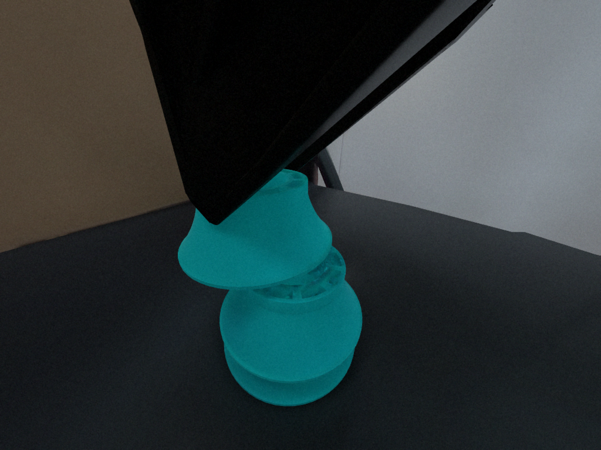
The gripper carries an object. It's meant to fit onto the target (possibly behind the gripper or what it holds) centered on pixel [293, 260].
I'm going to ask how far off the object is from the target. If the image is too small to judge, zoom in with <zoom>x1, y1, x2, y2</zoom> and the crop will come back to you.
<zoom>140, 140, 380, 380</zoom>
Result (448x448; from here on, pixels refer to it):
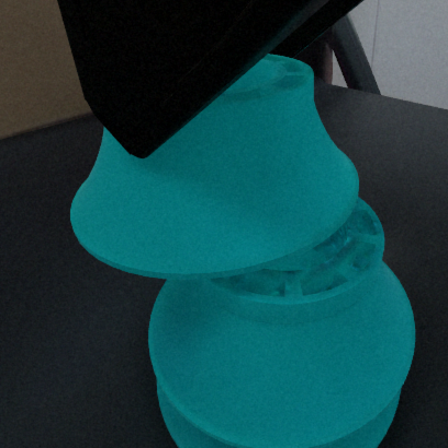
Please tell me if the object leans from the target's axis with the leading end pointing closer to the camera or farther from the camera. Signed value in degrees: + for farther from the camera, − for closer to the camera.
-1
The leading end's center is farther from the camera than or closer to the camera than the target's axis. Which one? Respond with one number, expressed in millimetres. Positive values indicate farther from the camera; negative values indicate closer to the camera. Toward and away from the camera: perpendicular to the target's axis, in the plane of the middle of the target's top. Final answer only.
+13
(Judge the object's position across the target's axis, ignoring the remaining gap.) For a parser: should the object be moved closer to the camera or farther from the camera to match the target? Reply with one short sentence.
It should be moved closer to the camera.
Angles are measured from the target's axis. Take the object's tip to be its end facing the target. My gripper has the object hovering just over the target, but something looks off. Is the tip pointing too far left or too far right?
Too far right.
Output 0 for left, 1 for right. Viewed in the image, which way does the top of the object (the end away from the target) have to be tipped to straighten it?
1
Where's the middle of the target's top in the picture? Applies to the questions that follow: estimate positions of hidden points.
[286, 224]
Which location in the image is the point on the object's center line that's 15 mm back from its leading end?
[216, 120]
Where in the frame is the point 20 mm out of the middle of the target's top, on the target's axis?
[287, 141]
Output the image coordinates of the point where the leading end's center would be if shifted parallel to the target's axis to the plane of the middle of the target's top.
[224, 194]
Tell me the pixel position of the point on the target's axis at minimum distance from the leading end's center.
[286, 209]
